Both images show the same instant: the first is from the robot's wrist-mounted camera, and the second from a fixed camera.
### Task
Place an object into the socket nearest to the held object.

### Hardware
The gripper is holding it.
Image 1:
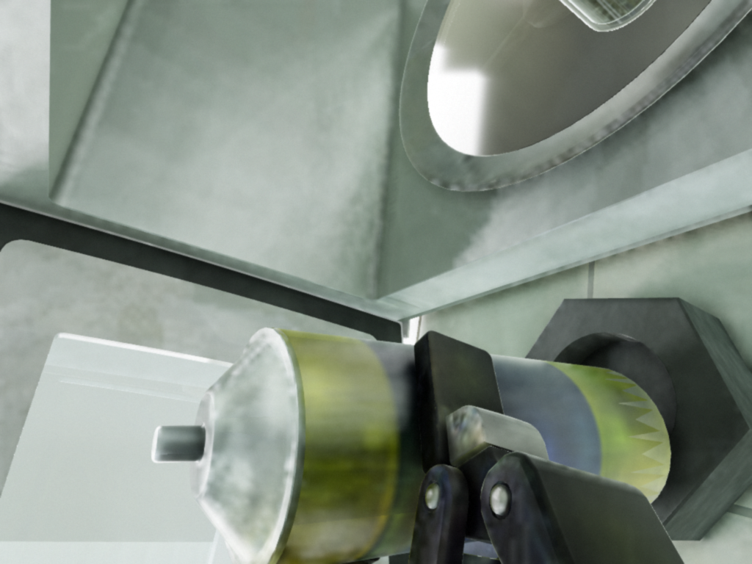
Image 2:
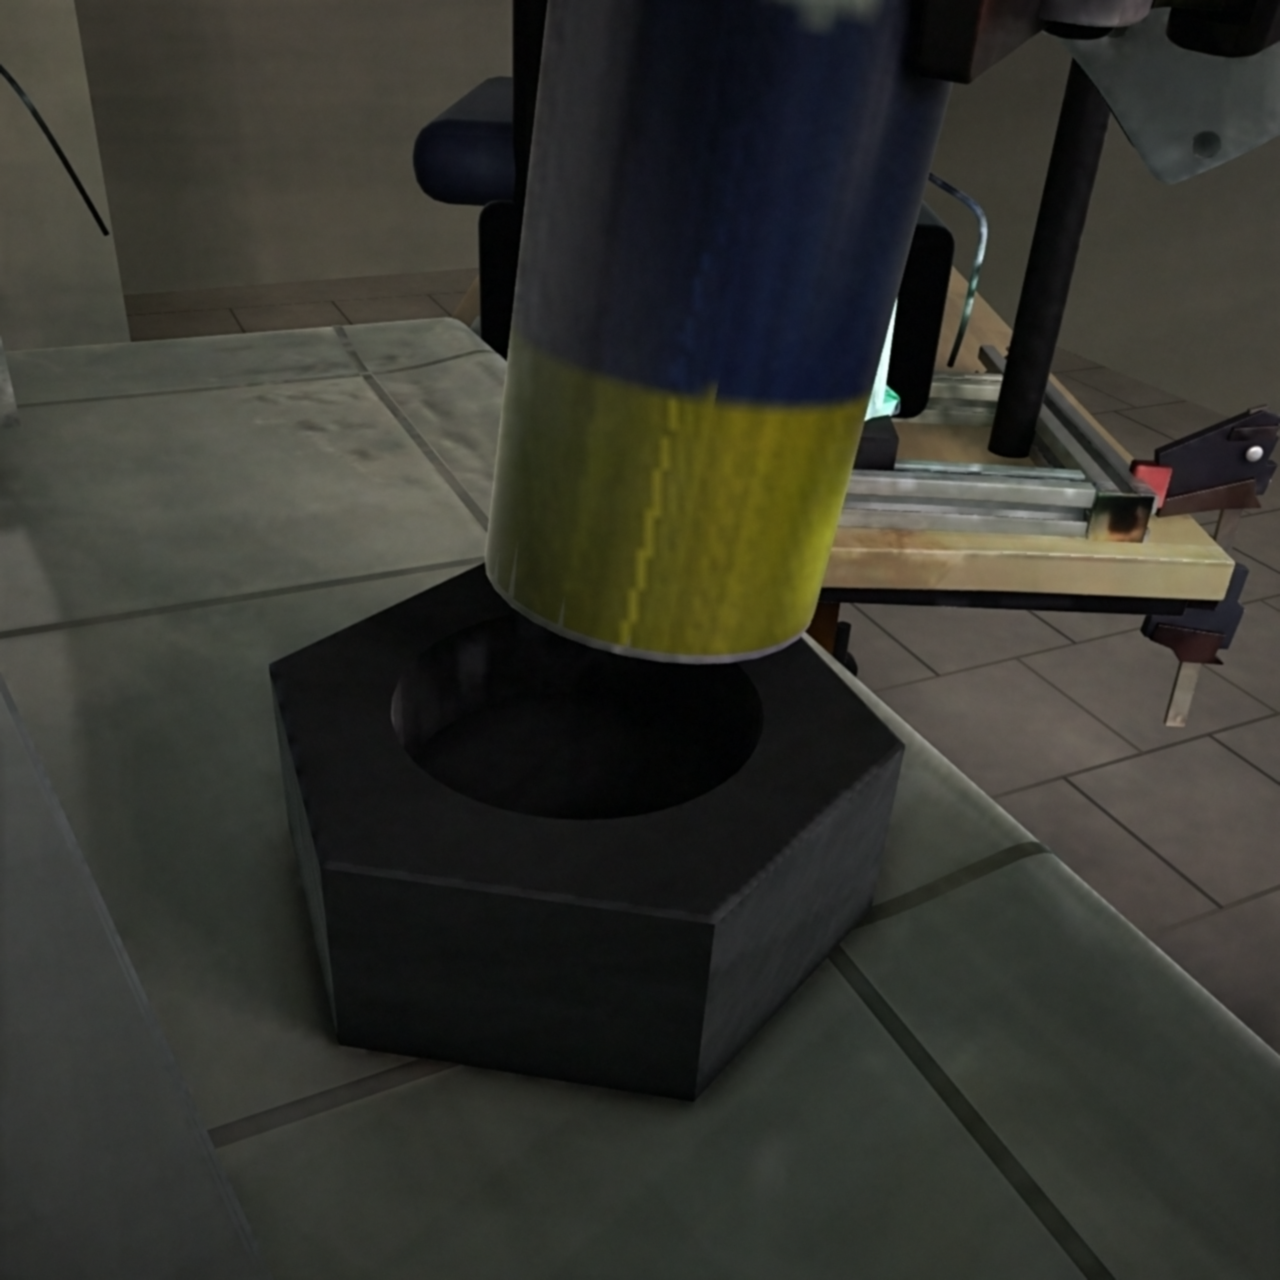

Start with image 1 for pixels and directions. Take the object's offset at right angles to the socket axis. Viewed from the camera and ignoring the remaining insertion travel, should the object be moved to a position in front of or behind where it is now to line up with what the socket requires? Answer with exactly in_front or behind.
behind

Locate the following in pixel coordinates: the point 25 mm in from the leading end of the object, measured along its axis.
(556, 439)

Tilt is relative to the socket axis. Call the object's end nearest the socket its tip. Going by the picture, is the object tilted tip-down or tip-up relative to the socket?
tip-up

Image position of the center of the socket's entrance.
(600, 400)

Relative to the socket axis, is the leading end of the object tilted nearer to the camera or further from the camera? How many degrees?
0 degrees

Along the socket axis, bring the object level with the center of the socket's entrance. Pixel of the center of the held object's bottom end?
(617, 442)

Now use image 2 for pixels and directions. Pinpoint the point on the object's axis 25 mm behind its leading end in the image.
(674, 445)

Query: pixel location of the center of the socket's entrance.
(579, 700)

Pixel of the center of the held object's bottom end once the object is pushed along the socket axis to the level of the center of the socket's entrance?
(644, 656)

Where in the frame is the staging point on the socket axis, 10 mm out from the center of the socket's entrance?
(580, 650)

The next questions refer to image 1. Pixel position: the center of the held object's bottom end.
(596, 438)

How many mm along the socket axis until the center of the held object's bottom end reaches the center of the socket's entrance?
15 mm

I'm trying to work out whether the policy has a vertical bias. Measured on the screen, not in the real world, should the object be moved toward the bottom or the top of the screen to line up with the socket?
Top

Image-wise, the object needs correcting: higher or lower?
Higher

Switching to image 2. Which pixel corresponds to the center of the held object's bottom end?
(649, 581)

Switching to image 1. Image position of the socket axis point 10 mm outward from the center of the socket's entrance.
(587, 397)
